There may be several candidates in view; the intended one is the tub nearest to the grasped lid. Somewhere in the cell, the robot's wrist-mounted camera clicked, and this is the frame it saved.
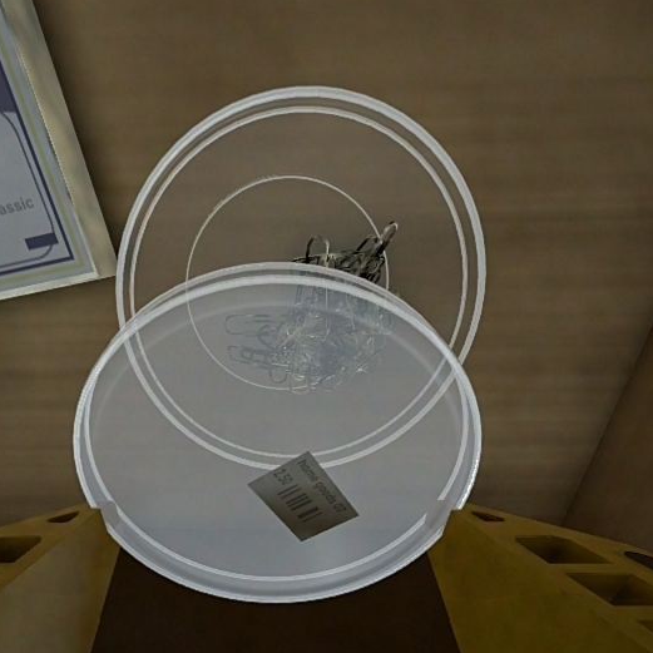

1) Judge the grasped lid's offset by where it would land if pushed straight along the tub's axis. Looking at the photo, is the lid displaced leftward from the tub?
Yes
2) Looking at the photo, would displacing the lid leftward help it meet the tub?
No
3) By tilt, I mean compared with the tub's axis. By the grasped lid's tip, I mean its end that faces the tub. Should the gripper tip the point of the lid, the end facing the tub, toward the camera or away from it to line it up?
Away from it
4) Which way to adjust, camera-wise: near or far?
Near.
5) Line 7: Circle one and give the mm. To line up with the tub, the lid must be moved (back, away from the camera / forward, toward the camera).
Forward, toward the camera, 32.4 mm
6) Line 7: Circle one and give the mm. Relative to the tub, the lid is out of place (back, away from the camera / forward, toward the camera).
Back, away from the camera, 32.4 mm
